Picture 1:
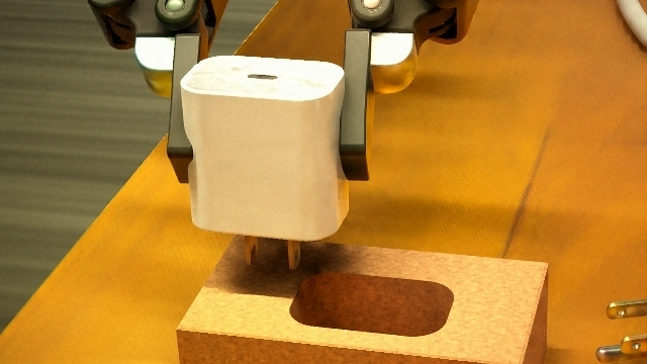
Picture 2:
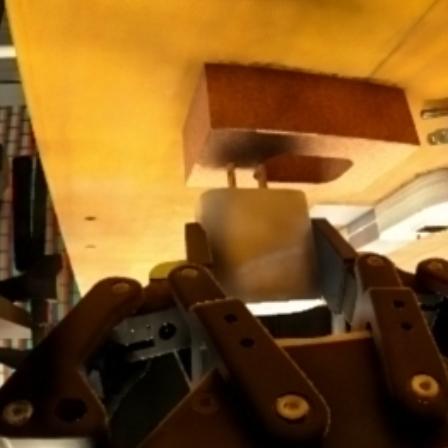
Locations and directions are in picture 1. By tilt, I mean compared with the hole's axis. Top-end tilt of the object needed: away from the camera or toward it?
The top end needs tilting 1.6° toward the camera.
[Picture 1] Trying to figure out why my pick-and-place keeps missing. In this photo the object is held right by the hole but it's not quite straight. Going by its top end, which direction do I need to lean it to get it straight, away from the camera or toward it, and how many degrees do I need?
Toward the camera, 1.6°
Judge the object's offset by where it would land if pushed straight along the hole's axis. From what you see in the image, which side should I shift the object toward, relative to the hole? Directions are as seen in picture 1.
The right
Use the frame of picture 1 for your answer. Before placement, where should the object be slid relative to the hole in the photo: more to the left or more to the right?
It should be slid more to the right.
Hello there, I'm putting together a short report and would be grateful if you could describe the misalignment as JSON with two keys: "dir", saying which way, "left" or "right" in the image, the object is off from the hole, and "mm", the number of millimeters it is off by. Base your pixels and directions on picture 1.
{"dir": "left", "mm": 27}
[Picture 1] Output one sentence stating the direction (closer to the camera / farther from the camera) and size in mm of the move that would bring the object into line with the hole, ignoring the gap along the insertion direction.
Move it 18 mm closer to the camera.
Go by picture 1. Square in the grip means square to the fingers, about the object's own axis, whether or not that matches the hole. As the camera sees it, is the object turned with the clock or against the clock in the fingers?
with
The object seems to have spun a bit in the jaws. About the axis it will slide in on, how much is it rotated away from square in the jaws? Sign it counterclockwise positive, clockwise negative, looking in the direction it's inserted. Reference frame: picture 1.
-9.9°
